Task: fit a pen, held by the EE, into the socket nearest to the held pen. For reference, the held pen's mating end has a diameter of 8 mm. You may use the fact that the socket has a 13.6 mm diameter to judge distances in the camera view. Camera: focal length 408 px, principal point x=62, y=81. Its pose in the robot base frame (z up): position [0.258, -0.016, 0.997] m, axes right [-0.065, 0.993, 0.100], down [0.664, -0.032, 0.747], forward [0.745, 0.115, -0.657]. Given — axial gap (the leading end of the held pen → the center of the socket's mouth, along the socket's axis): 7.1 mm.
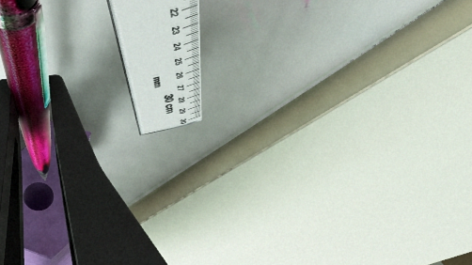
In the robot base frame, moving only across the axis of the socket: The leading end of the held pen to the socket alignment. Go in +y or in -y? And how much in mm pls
3.0 mm -y
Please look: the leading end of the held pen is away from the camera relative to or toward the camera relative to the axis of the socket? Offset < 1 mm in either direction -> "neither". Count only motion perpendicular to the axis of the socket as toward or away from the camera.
away
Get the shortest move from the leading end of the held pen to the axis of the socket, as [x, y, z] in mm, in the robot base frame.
[0.0, -3.0, 4.4]
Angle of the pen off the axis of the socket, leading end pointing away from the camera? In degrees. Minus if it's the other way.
12
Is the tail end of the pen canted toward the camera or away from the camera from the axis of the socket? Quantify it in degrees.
12° toward
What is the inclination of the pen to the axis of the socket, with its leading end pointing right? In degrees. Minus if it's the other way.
4
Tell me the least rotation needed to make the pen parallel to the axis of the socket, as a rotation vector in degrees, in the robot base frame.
[0, -11, -6]
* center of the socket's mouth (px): x=38, y=196
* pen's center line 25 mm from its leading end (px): x=41, y=159
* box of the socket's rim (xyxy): [23, 182, 53, 210]
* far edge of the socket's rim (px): x=39, y=182
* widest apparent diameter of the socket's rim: 30 px
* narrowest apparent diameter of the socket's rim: 28 px
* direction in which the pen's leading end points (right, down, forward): [0.02, 0.50, 0.86]
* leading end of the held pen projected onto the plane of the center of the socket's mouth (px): x=44, y=186
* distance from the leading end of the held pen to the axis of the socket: 5.3 mm
